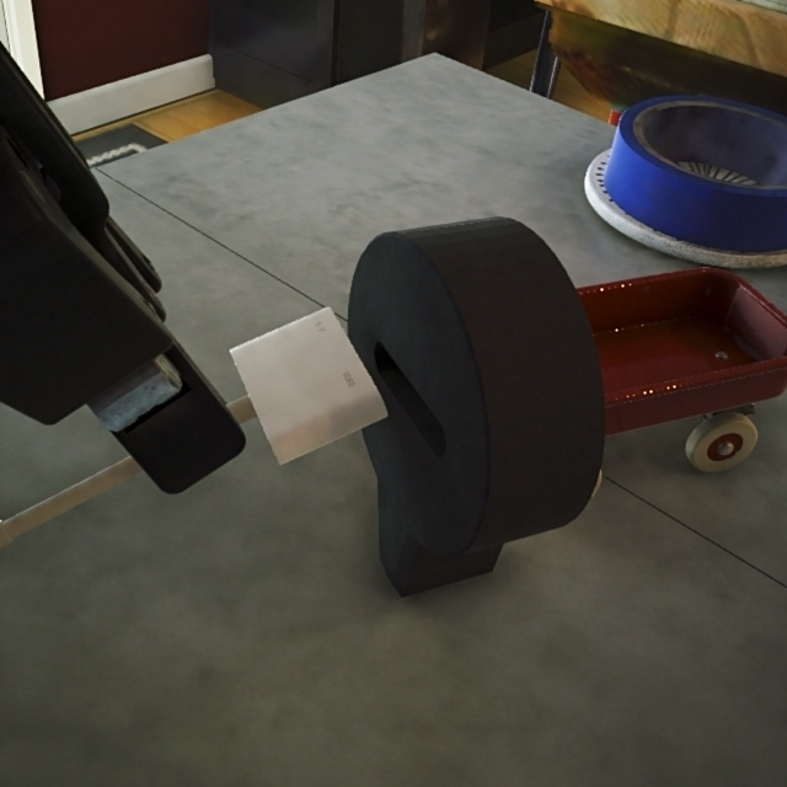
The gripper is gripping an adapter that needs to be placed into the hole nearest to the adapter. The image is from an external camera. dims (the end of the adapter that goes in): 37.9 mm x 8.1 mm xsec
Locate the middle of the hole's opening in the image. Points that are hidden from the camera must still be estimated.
(407,397)
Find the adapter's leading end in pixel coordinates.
(357,359)
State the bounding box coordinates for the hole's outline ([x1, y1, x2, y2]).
[374, 341, 446, 458]
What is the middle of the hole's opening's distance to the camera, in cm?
22.6 cm
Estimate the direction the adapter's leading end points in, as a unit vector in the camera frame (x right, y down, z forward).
[0.91, -0.41, 0.11]
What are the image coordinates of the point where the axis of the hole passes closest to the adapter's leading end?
(381,402)
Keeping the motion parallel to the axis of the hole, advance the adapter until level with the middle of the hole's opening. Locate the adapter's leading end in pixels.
(383,354)
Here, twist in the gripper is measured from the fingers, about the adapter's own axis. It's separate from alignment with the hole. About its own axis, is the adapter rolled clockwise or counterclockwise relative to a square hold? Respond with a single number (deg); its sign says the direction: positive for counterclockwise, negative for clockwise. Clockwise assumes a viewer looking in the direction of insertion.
-10
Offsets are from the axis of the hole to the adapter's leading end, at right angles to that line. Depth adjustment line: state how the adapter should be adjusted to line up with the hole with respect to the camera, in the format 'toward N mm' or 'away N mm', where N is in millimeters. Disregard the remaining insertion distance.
toward 9.7 mm
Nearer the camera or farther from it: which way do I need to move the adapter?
Nearer the camera.
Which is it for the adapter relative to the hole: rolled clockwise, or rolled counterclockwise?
clockwise
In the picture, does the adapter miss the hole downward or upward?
It misses upward in the picture.
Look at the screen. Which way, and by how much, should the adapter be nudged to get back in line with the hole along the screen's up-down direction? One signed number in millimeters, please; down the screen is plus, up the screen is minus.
+10.8 mm
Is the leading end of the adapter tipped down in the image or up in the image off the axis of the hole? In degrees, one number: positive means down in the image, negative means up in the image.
-13
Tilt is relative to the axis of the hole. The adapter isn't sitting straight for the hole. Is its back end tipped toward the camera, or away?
Away
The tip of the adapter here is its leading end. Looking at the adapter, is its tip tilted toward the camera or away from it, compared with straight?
toward
